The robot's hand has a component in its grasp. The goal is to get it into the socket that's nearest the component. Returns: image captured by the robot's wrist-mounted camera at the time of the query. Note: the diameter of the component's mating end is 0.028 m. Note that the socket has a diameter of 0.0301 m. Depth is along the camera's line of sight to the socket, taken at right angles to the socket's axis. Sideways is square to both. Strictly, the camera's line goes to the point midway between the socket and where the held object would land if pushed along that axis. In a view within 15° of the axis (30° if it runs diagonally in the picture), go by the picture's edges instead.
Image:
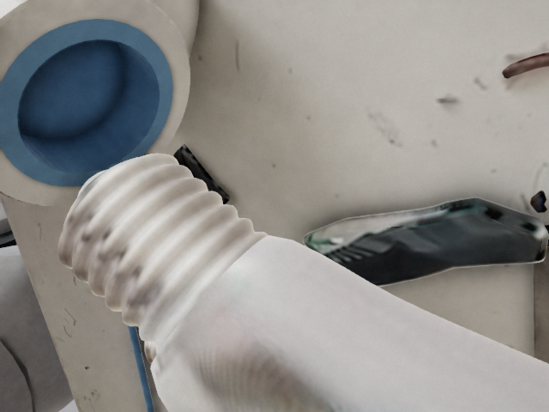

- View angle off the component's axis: 61°
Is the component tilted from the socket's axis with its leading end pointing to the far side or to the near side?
Near side
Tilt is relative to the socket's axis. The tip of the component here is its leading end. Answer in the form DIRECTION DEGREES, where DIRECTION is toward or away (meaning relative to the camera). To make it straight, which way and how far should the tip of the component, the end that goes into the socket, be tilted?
away 13
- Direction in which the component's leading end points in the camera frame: [-0.76, -0.63, 0.16]
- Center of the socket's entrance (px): (97, 112)
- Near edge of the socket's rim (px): (49, 57)
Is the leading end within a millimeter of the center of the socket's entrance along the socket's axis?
No
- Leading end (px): (95, 185)
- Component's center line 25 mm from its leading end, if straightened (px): (178, 271)
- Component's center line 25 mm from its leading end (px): (192, 272)
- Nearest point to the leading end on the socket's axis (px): (134, 145)
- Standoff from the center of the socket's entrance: 12.7 mm
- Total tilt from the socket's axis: 13°
